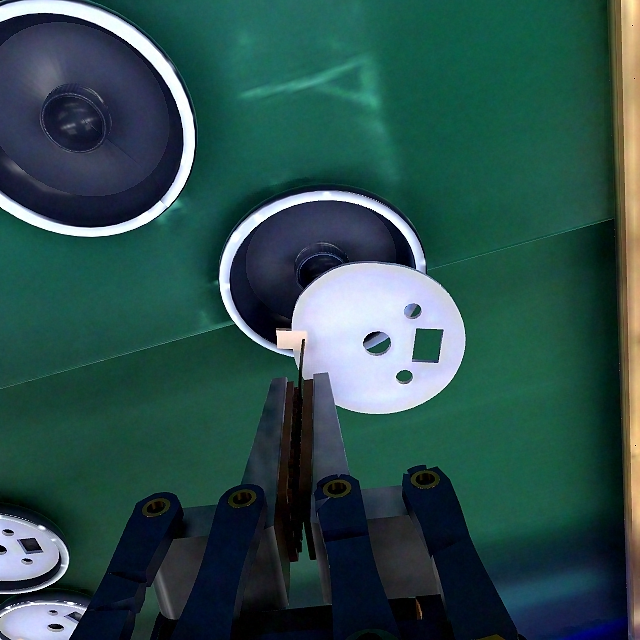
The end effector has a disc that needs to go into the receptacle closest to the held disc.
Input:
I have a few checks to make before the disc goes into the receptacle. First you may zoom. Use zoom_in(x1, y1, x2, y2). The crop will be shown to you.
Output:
zoom_in(120, 80, 510, 470)
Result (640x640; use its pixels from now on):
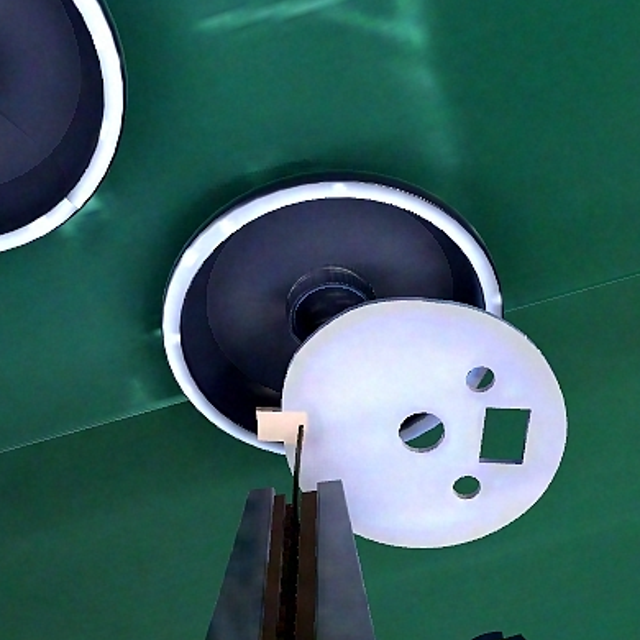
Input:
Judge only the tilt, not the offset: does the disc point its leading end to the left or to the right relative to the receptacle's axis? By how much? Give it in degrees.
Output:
1.1° right
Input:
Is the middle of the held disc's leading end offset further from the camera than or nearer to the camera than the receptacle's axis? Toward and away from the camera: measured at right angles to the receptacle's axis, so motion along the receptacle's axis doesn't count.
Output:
further
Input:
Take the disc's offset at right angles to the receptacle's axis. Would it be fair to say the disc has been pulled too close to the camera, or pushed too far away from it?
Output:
pushed
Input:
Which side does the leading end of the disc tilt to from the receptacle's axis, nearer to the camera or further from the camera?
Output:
further
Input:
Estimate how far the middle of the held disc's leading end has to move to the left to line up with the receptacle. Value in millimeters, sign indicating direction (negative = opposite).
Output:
11.8
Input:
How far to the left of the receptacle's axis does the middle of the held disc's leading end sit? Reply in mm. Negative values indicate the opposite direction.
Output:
-11.8
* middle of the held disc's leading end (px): [410, 430]
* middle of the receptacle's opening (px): [333, 332]
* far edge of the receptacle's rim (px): [353, 445]
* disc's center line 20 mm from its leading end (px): [419, 486]
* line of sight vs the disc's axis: 30.2°
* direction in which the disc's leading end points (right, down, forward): [-0.02, -0.47, 0.88]
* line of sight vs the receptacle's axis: 35.6°
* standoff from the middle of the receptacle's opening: 15.7 mm
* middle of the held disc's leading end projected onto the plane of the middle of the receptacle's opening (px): [401, 380]
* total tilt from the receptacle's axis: 10.8°
